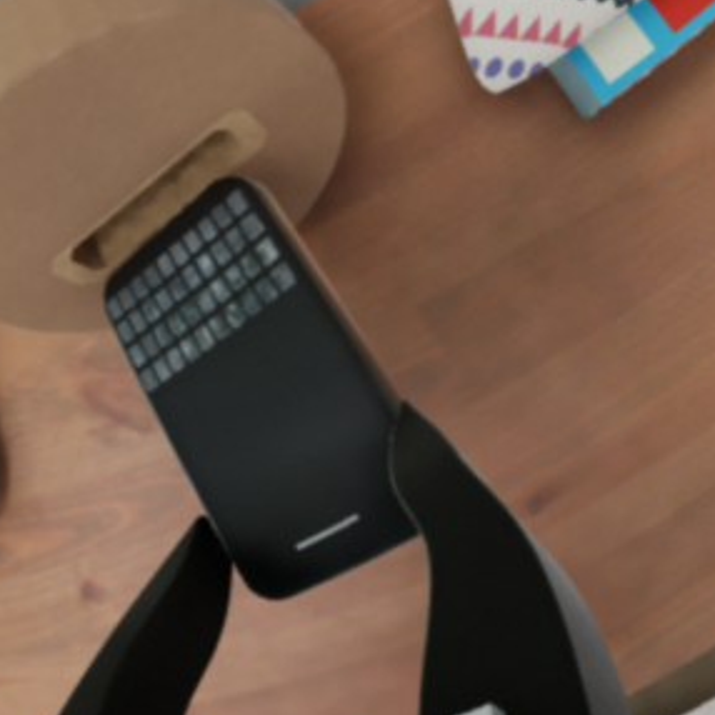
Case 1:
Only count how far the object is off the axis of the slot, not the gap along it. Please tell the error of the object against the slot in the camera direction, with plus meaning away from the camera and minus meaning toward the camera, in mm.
+2 mm

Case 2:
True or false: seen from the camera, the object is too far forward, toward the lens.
False

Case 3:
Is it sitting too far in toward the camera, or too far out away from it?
Too far out away from it

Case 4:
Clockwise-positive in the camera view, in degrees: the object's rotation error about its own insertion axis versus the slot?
-10°

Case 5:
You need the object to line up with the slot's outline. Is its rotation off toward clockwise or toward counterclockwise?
It's off toward counterclockwise.

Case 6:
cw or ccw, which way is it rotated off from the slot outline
ccw

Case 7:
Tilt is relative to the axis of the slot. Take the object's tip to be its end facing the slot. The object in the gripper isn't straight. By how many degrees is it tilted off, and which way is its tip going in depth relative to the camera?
8°, tip toward the camera

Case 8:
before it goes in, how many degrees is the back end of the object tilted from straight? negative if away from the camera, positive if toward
-8°
